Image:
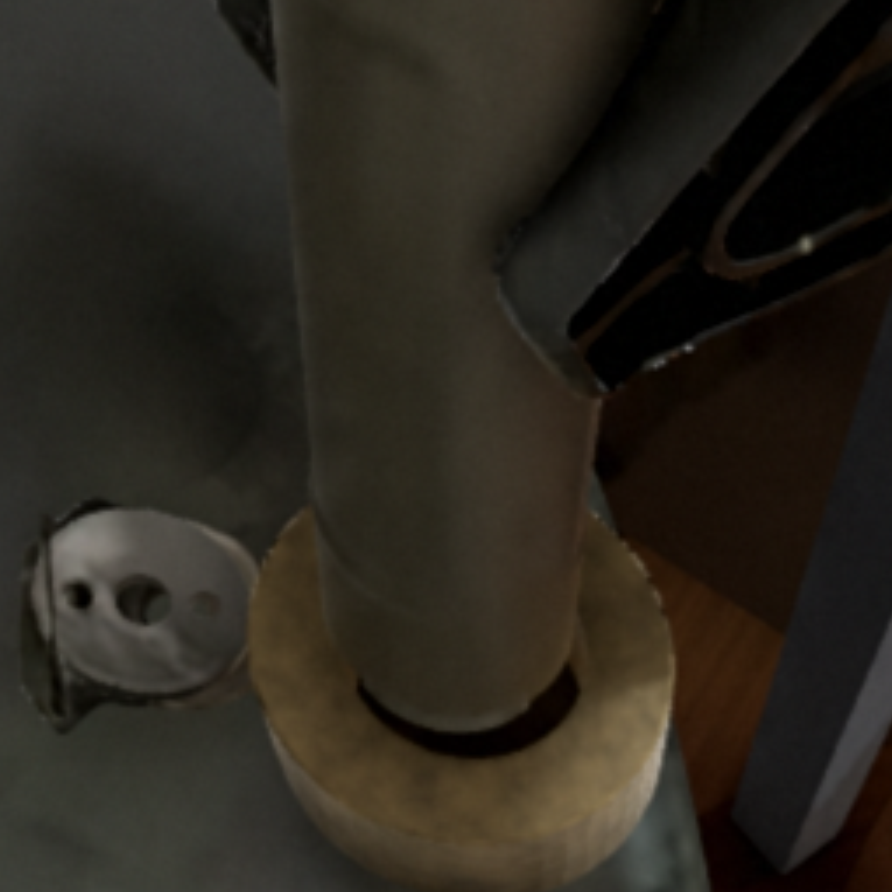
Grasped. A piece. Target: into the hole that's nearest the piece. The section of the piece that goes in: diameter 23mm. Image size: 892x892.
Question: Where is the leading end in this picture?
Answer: (449, 649)
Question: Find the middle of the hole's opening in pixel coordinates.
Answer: (466, 647)
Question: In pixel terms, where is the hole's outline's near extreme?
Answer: (477, 759)
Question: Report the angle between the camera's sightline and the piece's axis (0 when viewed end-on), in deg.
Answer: 34°
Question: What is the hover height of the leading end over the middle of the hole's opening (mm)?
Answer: 2.3 mm
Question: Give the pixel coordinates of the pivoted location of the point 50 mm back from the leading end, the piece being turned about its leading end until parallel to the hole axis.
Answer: (413, 324)
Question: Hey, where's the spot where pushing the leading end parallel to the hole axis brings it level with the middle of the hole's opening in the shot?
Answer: (450, 660)
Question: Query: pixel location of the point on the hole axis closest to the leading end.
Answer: (465, 636)
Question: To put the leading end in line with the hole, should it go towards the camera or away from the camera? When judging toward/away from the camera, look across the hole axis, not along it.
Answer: Away
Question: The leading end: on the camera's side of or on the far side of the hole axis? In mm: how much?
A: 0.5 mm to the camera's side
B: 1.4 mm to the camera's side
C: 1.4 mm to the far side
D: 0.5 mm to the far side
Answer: B
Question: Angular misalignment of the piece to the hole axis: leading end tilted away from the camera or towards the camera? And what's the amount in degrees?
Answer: Towards, 8°
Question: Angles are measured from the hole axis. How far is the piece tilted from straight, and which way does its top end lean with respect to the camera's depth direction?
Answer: 8 degrees, top end away from the camera
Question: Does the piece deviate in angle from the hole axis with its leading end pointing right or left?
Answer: Left
